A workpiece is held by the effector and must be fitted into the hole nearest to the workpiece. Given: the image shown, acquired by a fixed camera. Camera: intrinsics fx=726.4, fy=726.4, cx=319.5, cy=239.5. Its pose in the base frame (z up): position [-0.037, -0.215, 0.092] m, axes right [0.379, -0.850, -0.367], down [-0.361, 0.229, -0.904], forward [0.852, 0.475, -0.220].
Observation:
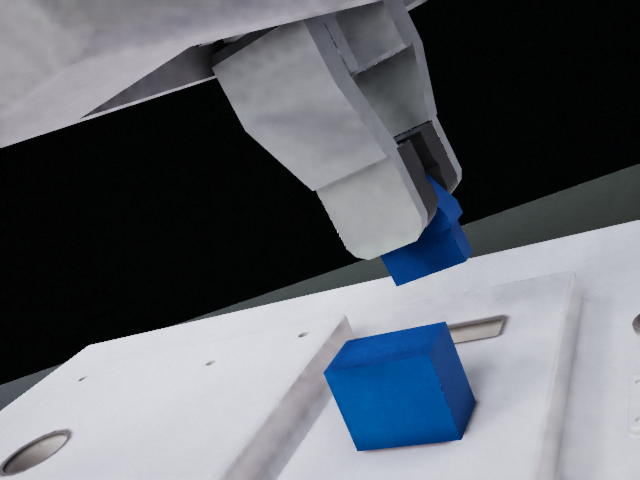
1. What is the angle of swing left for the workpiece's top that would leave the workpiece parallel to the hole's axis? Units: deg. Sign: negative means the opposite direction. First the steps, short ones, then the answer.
Lower end at (434, 269)
10 mm back along its center line: (414, 230)
If it were straight, that would be at (419, 228)
The difference has a component of 5.1 px left
At about 4.52 px/mm, that's 5.1 / 4.52 = 1.1 mm
Its top leans asin(1.1 / 10) = 6° that way, so its lower end points right
Final answer: -6
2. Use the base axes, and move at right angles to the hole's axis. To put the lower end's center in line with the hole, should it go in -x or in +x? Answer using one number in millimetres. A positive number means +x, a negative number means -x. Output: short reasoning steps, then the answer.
Move right ≈ 0.1 mm, along [0.36, -0.93, 0.00]
Move away from the camera ≈ 0.1 mm, along [0.93, 0.36, 0.00]
x: 0.1 × 0.36 + 0.1 × 0.93 = 0.1 mm
Final answer: 0.1
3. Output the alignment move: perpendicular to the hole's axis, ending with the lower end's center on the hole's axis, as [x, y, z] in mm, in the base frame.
[0.1, 0.0, 0.0]
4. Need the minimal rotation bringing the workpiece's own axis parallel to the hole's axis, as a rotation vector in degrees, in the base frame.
[7, -1, 0]
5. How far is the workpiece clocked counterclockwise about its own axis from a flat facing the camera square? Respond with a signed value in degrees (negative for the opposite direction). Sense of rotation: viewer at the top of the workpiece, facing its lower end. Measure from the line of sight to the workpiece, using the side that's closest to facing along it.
-23
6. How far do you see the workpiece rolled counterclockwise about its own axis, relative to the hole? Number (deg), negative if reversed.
0
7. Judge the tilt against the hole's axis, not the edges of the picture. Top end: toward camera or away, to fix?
toward
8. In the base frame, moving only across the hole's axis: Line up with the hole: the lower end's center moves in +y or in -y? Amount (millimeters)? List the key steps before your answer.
Move right ≈ 0.1 mm, along [0.36, -0.93, 0.00]
Move away from the camera ≈ 0.1 mm, along [0.93, 0.36, 0.00]
y: 0.1 × -0.93 + 0.1 × 0.36 = -0.1 mm
Final answer: -y, 0.1 mm
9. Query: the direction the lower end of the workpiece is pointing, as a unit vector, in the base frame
[-0.01, -0.13, -0.99]
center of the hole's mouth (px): (458, 333)
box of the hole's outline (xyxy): [413, 317, 504, 349]
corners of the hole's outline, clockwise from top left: (423, 332), (504, 317), (497, 334), (413, 349)
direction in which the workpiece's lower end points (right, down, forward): [0.47, 0.87, 0.15]
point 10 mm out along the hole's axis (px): (444, 295)
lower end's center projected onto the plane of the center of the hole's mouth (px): (458, 333)
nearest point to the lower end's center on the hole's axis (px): (434, 268)
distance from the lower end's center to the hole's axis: 0.1 mm
